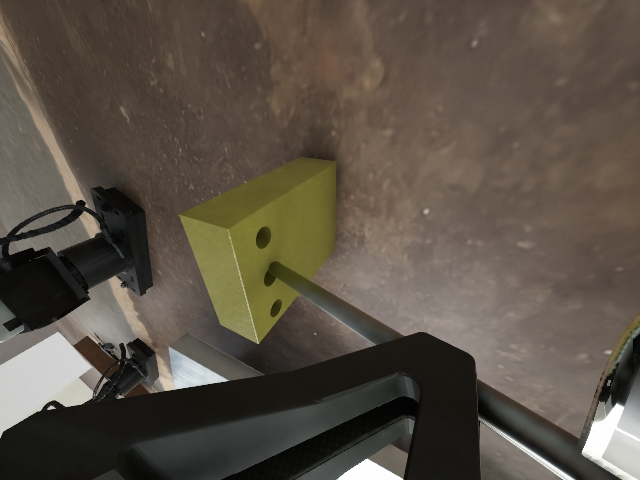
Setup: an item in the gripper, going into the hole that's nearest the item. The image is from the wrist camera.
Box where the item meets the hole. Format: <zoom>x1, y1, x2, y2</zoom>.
<zoom>230, 230, 330, 330</zoom>
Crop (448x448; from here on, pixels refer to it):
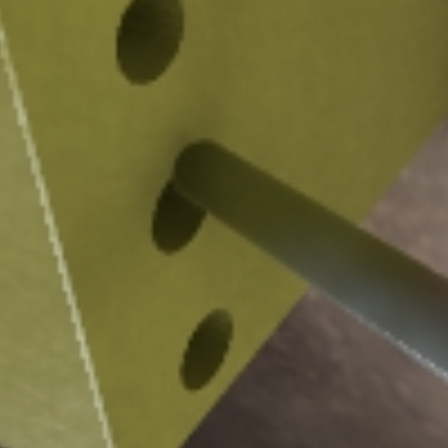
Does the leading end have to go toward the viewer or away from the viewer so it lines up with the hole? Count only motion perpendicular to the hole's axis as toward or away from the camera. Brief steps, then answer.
Leading end at [196, 166], hole at [182, 208]
Gap along the axis ≈ 1.5 mm
Pushed straight in, it lands at [186, 163]
Its miss has a component of 12.0 px toward the viewer
Scale that way ≈ 4.42 px/mm
Offset = 12.0 / 4.42 = 2.7 mm
Final answer: Away
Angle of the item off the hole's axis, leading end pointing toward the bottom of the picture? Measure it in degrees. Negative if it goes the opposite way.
-8
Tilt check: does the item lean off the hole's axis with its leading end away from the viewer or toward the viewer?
Away
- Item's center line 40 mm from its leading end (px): [390, 291]
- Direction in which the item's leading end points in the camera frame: [-0.59, -0.20, 0.78]
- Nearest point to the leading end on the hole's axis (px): [192, 211]
